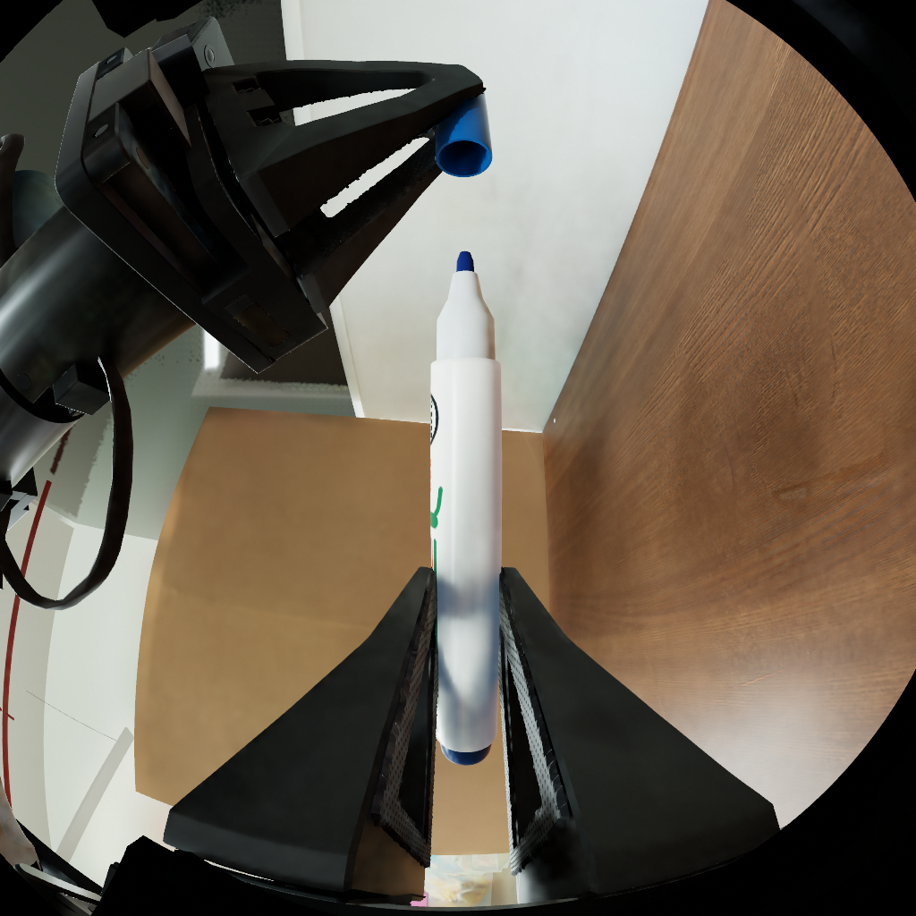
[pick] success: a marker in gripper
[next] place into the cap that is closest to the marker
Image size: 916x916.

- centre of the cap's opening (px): (464, 158)
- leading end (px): (465, 250)
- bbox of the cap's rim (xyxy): [438, 140, 488, 175]
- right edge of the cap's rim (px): (489, 158)
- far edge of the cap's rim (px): (464, 175)
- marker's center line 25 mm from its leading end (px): (465, 352)
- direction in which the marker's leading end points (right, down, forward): [0.00, -1.00, -0.05]
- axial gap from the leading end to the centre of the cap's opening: 32.0 mm
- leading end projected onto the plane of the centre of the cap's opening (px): (462, 162)
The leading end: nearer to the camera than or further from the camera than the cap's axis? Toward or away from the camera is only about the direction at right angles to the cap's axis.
further
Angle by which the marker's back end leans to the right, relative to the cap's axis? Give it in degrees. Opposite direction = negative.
-1
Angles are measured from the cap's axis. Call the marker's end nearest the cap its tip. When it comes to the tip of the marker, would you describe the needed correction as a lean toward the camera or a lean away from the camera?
Away
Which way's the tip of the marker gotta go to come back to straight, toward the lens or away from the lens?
Away
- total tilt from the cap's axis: 11 degrees
